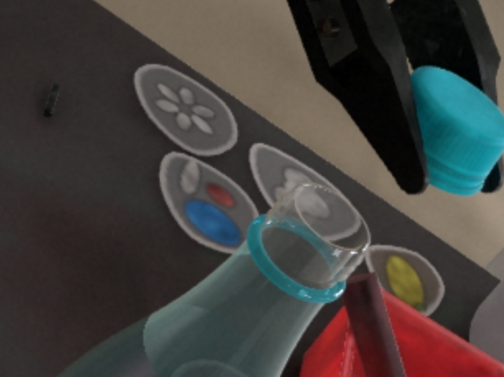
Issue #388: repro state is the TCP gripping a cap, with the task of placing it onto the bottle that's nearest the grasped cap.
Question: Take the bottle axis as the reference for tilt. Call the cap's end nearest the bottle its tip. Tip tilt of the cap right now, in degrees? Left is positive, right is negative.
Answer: -4°

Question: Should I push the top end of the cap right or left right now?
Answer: Right

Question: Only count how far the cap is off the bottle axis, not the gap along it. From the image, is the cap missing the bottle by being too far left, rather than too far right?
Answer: No

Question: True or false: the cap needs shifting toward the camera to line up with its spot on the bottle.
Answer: True

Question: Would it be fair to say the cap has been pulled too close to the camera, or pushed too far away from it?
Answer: pushed

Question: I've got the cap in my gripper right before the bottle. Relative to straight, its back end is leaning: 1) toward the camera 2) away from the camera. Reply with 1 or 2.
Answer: 2

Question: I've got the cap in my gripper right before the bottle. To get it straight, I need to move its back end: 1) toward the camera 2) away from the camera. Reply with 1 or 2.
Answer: 1

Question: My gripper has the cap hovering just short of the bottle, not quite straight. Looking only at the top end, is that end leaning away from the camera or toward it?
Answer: Away from the camera.
